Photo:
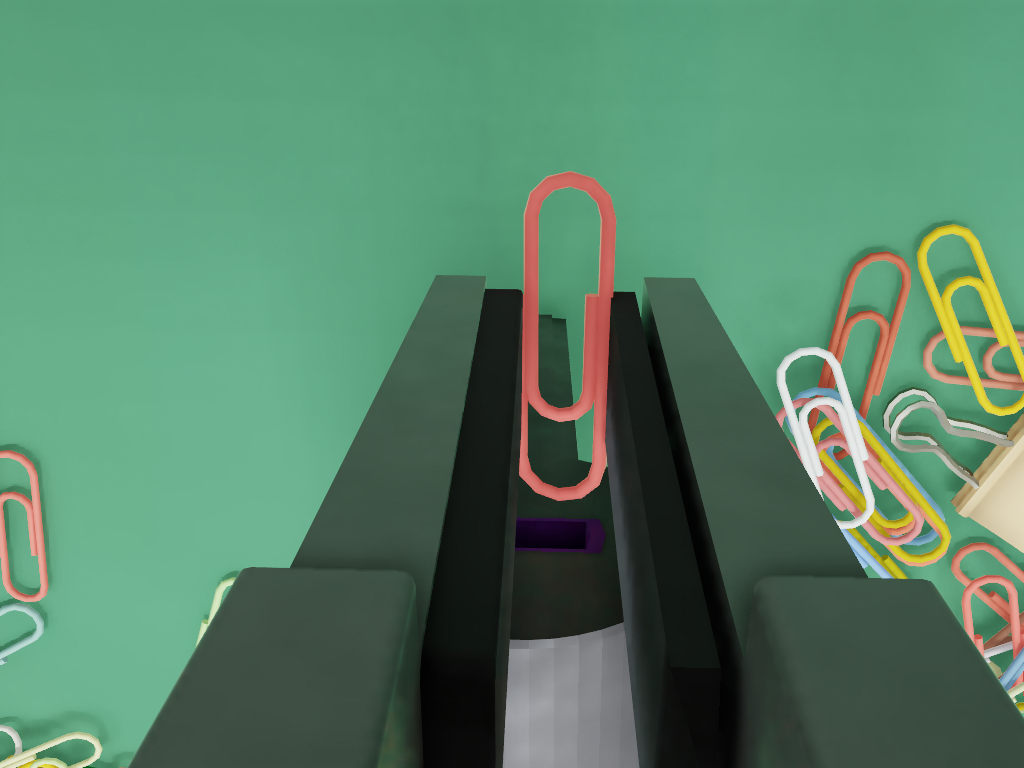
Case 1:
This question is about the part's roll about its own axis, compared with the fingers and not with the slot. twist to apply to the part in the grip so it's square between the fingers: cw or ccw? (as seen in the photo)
ccw
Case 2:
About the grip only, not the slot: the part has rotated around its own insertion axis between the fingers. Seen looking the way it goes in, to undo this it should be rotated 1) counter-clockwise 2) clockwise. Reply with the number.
1
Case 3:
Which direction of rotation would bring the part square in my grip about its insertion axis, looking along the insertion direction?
Counterclockwise
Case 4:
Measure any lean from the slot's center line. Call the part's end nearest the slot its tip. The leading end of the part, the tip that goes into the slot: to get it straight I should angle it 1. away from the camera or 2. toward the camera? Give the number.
1
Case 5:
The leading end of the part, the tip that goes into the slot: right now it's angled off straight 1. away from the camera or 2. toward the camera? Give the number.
2
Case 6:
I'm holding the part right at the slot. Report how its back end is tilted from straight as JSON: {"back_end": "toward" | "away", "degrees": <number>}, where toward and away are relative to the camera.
{"back_end": "away", "degrees": 6}
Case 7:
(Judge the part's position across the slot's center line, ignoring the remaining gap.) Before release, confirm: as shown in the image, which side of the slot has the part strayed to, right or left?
Right
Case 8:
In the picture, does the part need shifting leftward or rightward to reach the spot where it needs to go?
It needs shifting leftward.
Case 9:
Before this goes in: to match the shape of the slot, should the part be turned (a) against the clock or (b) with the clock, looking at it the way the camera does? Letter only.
a
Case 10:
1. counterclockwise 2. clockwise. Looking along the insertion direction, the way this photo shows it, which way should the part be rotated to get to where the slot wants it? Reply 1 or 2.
1
